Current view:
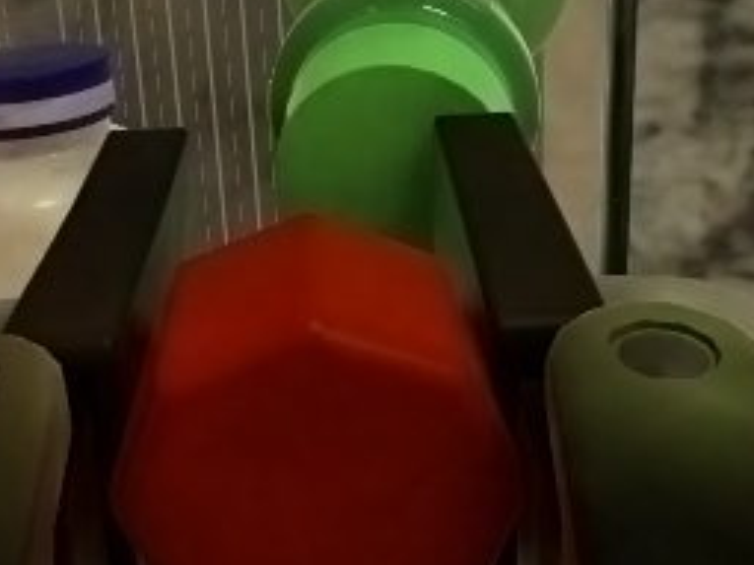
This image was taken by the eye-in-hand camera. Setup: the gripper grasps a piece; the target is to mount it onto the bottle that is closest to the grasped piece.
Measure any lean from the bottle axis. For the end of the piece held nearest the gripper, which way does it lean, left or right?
right

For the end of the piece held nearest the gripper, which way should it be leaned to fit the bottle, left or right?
left

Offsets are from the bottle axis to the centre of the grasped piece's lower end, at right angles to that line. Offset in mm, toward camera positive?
-2.8 mm

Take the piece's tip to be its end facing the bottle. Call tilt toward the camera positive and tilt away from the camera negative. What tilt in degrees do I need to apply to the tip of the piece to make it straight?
+2°

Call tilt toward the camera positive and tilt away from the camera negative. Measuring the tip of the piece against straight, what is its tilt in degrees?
-2°

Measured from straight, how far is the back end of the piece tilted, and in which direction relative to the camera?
2°, toward the camera

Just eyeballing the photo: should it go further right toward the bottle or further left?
It should go further right.

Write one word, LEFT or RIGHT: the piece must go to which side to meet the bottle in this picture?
RIGHT

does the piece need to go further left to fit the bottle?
no
